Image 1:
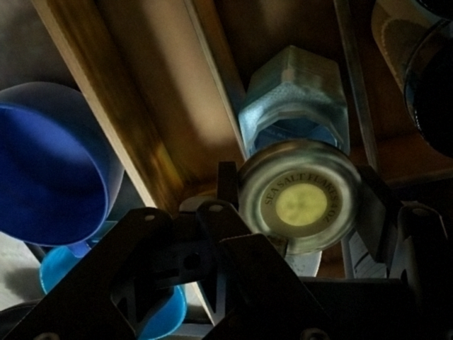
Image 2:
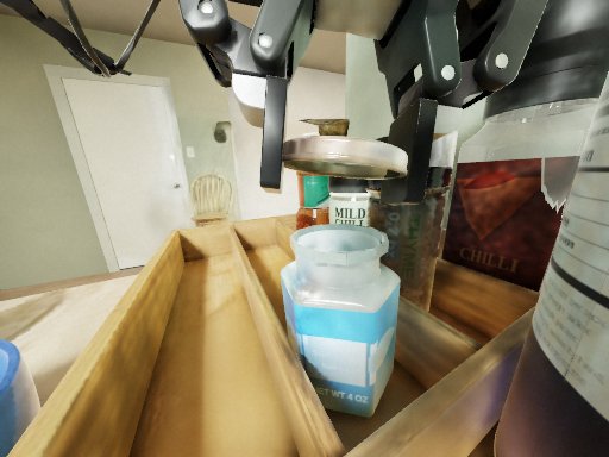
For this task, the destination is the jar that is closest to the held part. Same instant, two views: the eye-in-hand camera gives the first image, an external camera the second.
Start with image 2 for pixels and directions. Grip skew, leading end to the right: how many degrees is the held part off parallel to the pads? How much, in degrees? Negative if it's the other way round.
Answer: -1

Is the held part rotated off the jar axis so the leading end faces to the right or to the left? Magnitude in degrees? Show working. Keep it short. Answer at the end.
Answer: Leading end at (338, 171)
10 mm back along its center line: (342, 146)
If it were straight, that would be at (338, 145)
The difference has a component of 3.5 px to the right
At about 2.54 px/mm, that's 3.5 / 2.54 = 1.4 mm
Its back end leans asin(1.4 / 10) = 8° that way, so its leading end points to the left
=> 8° left

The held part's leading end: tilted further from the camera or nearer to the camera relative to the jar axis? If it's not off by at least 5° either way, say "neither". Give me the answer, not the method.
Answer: nearer
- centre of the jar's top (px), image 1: (294, 158)
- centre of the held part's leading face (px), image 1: (295, 196)
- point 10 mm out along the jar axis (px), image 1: (294, 171)
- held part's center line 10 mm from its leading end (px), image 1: (299, 211)
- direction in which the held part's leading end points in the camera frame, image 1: [-0.02, -0.50, 0.87]
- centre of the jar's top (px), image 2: (337, 235)
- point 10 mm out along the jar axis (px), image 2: (337, 213)
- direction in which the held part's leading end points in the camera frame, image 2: [-0.11, 0.98, 0.18]
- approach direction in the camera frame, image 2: [0.04, 0.96, 0.27]
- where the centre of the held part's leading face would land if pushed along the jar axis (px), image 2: (338, 235)
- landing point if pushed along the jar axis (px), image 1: (295, 158)

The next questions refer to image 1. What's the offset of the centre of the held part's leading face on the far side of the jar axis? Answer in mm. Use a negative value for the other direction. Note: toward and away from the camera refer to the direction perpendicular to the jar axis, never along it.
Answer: 0.2

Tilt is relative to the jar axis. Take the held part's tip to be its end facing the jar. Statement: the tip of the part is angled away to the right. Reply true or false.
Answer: false
